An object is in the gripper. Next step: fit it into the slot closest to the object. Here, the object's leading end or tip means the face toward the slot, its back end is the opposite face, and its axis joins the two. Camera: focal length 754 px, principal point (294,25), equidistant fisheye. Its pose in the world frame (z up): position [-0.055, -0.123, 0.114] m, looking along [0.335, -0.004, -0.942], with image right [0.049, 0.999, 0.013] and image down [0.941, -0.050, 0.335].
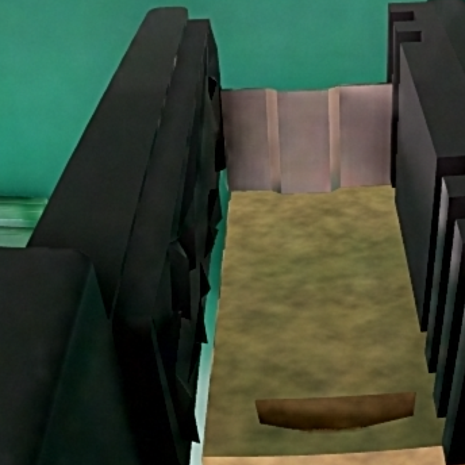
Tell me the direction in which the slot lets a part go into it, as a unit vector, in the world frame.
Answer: [1.00, -0.01, 0.00]

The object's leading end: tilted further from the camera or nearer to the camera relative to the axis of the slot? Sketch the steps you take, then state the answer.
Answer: If it were straight, the object would be seen about 58° from end-on
It's seen about 63° from end-on
Its back end leans 63 - 58 = 5° further from the camera, so its leading end points nearer to the camera
Final answer: nearer

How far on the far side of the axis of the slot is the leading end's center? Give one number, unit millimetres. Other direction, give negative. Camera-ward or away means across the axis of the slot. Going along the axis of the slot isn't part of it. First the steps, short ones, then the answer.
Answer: Leading end at (313,185), slot at (336,413)
Gap along the axis ≈ 33.1 mm
Pushed straight in, it lands at (320,415)
Its miss has a component of 1.3 px nearer to the camera
Scale that way ≈ 6.08 px/mm
Offset = 1.3 / 6.08 = 0.2 mm
Final answer: -0.2

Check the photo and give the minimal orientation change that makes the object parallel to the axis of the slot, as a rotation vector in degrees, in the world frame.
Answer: [0, 5, 0]

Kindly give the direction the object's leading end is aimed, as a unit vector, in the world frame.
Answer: [1.00, -0.01, 0.09]

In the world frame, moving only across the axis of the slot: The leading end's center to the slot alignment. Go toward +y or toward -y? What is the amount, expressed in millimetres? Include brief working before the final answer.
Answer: Move to the right ≈ 1.9 mm, along [0.01, 1.00, 0.03]
Move further from the camera ≈ 0.2 mm, along [0.00, 0.03, -1.00]
y: 1.9 × 1.0 + 0.2 × 0.03 = 1.9 mm
Final answer: 1.9 mm +y
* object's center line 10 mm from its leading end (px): (310,87)
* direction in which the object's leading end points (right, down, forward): [0.04, 0.97, 0.25]
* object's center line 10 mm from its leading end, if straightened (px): (310,90)
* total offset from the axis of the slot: 1.9 mm
